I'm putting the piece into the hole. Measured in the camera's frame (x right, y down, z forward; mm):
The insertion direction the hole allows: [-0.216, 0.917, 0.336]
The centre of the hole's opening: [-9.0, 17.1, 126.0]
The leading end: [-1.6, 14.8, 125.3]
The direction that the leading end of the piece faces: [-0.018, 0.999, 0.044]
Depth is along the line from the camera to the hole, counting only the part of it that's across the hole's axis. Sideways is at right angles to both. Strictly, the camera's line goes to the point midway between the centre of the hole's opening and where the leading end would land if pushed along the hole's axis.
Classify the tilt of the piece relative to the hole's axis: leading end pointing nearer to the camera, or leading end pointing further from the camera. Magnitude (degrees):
Nearer, 17.3°
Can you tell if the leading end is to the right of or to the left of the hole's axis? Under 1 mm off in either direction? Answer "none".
Right
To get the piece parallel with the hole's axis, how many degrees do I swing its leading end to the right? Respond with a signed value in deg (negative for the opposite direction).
-12.0
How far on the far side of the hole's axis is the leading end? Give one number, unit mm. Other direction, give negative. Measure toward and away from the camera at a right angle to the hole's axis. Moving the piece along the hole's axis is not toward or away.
0.5
